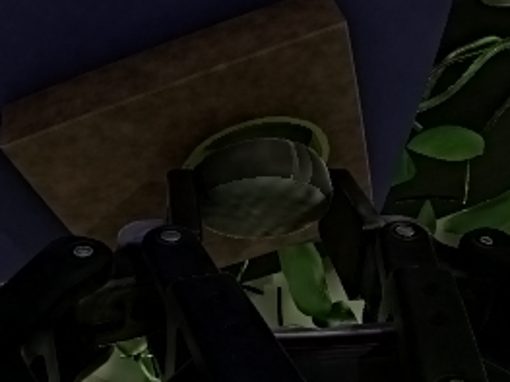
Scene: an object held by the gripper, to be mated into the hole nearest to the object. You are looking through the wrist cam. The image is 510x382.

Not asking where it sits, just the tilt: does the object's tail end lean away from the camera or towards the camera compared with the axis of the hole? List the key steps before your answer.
If it were straight, the object would be seen about 51° from end-on
It's seen about 55° from end-on
Its tail end leans 55 - 51 = 4° away from the camera, so its leading end points towards the camera
=> Away

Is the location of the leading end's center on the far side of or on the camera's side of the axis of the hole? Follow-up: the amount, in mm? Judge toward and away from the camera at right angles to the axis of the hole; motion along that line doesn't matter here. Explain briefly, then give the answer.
Leading end at (256, 169), hole at (256, 168)
Gap along the axis ≈ 4.0 mm
Pushed straight in, it lands at (253, 159)
Its miss has a component of 9.4 px towards the camera
Scale that way ≈ 2.15 px/mm
Offset = 9.4 / 2.15 = 4.4 mm
=> 4.4 mm to the camera's side

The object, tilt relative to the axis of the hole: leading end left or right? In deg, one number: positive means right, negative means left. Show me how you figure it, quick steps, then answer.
Leading end at (256, 169)
10 mm back along its center line: (259, 198)
If it were straight, that would be at (264, 195)
The difference has a component of 5.8 px left
At about 3.57 px/mm, that's 5.8 / 3.57 = 1.6 mm
Its tail end leans asin(1.6 / 10) = 9° that way, so its leading end points right
=> 9
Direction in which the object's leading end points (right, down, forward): [0.00, -0.79, 0.62]
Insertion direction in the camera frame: [-0.13, -0.70, 0.70]
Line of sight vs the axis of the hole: 51°
